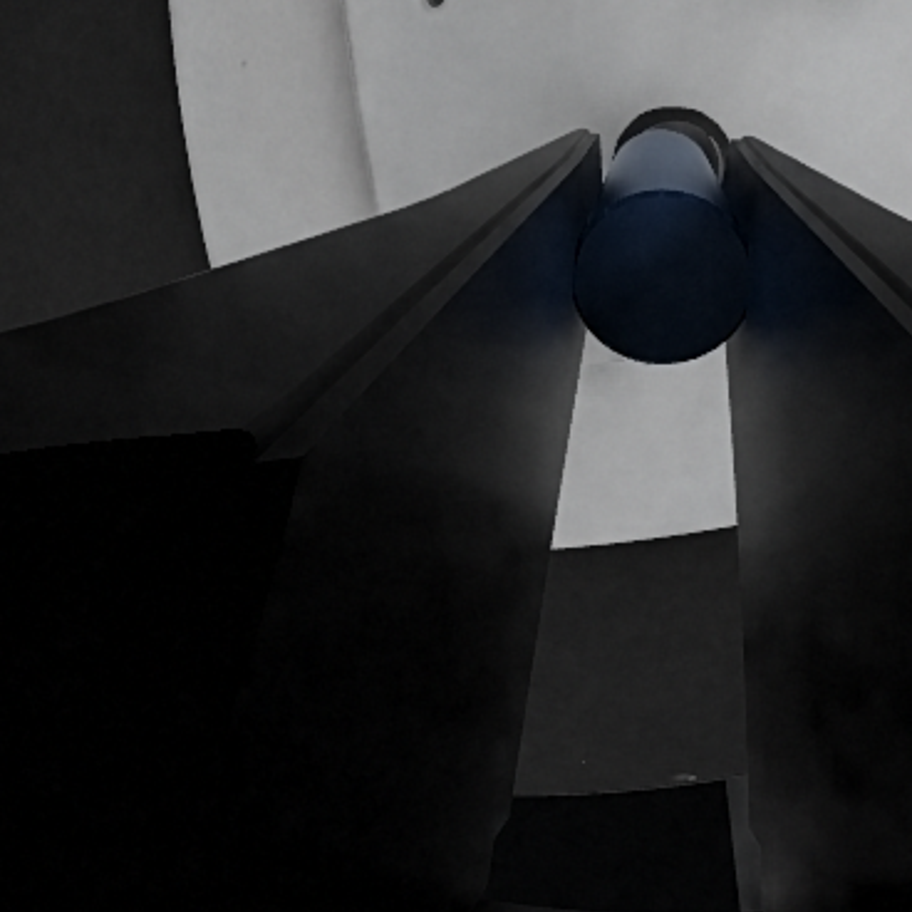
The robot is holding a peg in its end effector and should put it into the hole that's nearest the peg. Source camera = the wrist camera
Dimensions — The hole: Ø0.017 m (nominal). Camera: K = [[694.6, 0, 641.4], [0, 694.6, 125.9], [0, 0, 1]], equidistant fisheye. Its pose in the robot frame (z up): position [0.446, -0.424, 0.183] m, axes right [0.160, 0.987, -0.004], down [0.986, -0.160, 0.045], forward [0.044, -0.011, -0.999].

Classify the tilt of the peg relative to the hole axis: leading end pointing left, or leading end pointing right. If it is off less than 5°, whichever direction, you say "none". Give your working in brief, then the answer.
Leading end at (660, 180)
30 mm back along its center line: (661, 227)
If it were straight, that would be at (666, 212)
The difference has a component of 4.7 px left
At about 8.85 px/mm, that's 4.7 / 8.85 = 0.5 mm
Its tail end leans asin(0.5 / 30) = 1° that way, so its leading end points right
Answer: none

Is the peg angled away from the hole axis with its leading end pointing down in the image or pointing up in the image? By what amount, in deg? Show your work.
Leading end at (660, 180)
30 mm back along its center line: (661, 227)
If it were straight, that would be at (666, 212)
The difference has a component of 14.8 px down in the image
At about 8.69 px/mm, that's 14.8 / 8.69 = 1.7 mm
Its tail end leans asin(1.7 / 30) = 3° that way, so its leading end points up in the image
Answer: up, 3°

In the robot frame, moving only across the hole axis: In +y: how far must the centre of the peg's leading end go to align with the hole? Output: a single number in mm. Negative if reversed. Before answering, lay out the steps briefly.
Move right ≈ 2.8 mm, along [0.16, 0.99, 0.00]
Move down in the image ≈ -0.2 mm, along [0.99, -0.16, 0.00]
y: 2.8 × 0.99 + -0.2 × -0.16 = 2.8 mm
Answer: 2.8

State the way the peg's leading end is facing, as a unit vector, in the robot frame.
[-0.05, 0.03, -1.00]

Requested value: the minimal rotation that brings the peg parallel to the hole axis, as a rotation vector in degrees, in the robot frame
[-2, -3, 0]

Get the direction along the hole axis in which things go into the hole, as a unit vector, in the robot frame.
[0.00, 0.00, -1.00]
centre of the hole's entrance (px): (674, 170)
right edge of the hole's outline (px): (724, 169)
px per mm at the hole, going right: 5.7

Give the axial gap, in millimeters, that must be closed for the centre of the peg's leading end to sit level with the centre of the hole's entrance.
Unclear from nearly end-on: roughly 5 to 18 mm. A side view would settle it.
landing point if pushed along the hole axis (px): (658, 171)
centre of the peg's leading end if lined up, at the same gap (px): (678, 178)
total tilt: 3°
